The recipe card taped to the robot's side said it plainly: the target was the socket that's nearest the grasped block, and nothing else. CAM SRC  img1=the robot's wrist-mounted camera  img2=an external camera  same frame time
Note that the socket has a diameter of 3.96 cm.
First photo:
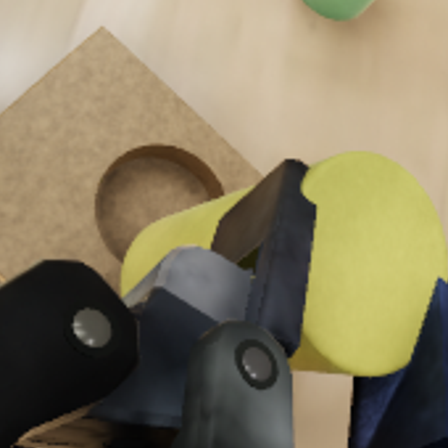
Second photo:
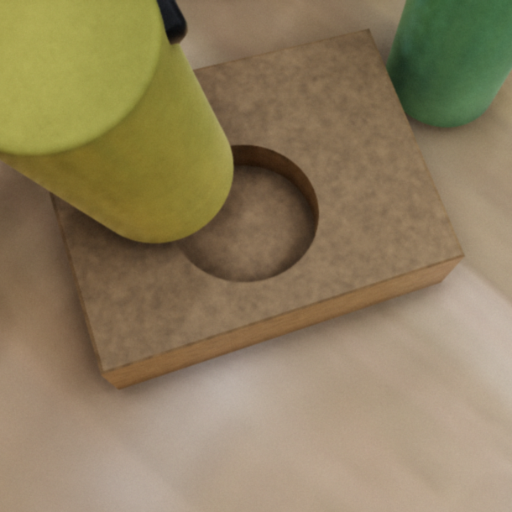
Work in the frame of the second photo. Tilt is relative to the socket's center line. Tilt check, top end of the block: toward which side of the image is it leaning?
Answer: Left
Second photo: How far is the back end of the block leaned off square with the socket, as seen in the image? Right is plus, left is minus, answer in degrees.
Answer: -9°
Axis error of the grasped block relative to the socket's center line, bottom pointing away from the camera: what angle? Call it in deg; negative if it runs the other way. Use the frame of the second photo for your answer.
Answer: 7
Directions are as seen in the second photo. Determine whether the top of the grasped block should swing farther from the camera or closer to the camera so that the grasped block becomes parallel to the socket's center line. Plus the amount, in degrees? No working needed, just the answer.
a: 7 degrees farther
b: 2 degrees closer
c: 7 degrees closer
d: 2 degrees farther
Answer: a
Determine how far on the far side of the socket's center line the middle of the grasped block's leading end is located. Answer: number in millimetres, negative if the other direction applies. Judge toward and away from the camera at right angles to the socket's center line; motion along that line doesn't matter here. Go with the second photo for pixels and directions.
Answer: 11
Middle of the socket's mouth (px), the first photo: (162, 209)
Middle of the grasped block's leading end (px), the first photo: (185, 285)
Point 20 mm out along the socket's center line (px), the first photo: (179, 192)
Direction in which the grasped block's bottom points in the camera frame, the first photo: [-0.48, 0.19, 0.85]
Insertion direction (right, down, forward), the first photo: [-0.30, 0.25, 0.92]
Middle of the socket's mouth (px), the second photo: (244, 211)
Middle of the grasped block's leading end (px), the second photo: (159, 171)
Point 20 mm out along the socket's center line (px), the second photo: (244, 180)
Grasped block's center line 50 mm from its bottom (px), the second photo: (88, 94)
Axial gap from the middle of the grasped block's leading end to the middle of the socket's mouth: 8 mm
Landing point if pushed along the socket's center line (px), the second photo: (162, 184)
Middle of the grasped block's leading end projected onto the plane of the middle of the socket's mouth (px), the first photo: (178, 288)
